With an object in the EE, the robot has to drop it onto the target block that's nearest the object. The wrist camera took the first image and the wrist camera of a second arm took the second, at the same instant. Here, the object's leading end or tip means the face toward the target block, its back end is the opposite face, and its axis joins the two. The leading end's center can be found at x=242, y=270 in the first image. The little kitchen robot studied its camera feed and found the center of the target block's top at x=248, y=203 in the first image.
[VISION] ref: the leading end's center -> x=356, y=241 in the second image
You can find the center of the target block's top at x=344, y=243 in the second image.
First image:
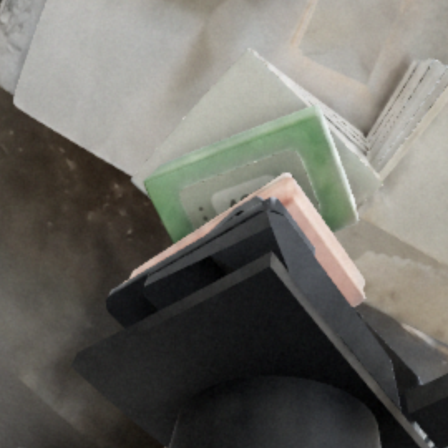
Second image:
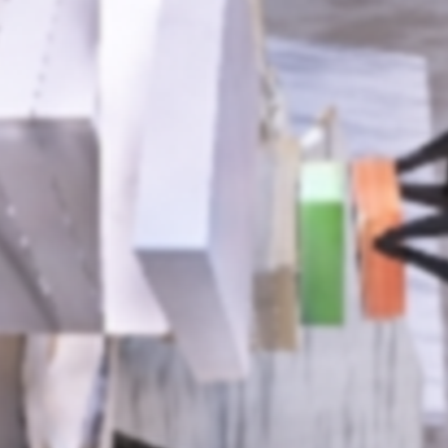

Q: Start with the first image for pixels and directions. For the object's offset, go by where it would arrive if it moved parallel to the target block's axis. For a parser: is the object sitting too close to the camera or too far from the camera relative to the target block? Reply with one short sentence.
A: It is too far from the camera.
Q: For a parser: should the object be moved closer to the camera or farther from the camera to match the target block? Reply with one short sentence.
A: It should be moved closer to the camera.
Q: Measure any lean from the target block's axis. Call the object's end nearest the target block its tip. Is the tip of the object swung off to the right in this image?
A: No.
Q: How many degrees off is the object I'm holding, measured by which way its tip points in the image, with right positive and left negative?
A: -6°
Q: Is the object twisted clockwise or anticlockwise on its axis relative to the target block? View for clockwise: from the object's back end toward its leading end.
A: anticlockwise
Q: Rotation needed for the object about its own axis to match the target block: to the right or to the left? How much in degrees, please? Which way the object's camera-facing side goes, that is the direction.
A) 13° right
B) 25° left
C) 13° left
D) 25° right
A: A
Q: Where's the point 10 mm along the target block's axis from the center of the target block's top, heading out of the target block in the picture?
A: x=246, y=211
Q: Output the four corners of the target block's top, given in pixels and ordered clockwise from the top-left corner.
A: x=140, y=181, x=320, y=113, x=360, y=225, x=189, y=278
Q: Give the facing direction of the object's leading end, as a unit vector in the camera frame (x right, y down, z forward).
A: [0.00, -0.35, 0.94]
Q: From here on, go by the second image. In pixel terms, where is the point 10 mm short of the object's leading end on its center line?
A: x=370, y=240
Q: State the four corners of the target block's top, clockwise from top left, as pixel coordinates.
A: x=344, y=159, x=345, y=199, x=344, y=327, x=344, y=281
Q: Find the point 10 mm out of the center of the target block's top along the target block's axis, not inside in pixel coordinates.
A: x=359, y=243
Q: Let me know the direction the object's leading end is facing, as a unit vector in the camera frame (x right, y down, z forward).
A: [-0.99, 0.10, 0.03]
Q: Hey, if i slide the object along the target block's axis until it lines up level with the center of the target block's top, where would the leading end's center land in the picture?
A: x=344, y=241
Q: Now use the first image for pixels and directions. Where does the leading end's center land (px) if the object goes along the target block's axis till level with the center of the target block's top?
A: x=244, y=261
